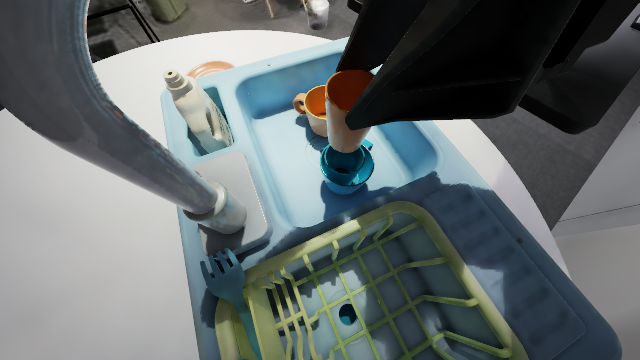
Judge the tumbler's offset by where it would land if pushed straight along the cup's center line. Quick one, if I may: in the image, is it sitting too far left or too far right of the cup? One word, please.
left

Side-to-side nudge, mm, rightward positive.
3 mm

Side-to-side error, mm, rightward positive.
-3 mm
